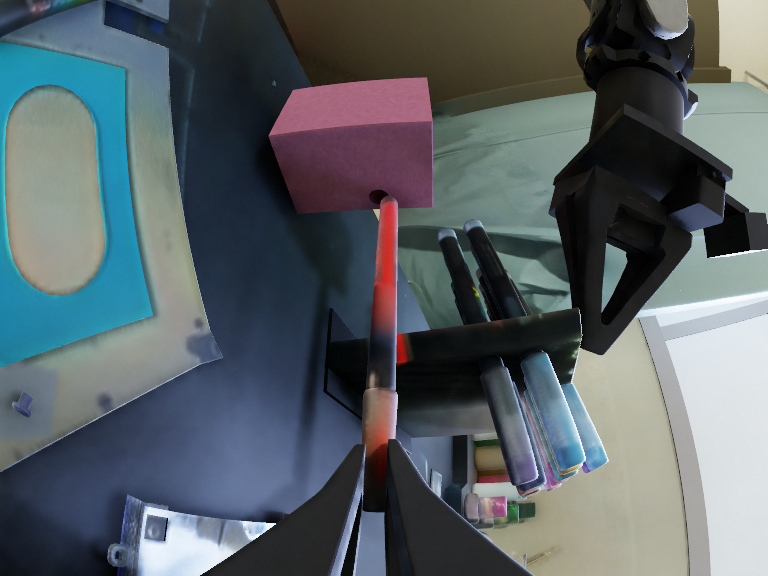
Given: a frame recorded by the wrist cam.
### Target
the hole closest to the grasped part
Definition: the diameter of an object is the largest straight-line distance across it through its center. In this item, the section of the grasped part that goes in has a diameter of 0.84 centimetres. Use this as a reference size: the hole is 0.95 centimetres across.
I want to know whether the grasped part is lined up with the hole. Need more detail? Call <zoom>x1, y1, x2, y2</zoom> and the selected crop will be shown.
<zoom>340, 170, 440, 270</zoom>
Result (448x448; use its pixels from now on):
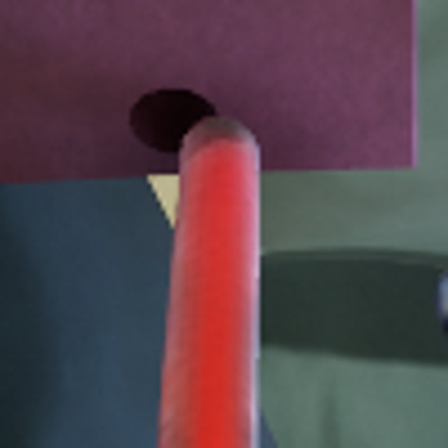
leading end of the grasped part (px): [220, 136]
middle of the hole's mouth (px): [173, 121]
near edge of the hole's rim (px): [175, 87]
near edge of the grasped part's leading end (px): [222, 109]
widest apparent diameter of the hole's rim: 90 px
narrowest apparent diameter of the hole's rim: 65 px
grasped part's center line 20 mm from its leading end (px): [213, 279]
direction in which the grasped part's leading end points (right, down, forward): [0.04, -0.84, 0.54]
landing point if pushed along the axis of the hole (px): [220, 126]
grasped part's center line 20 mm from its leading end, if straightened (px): [212, 277]
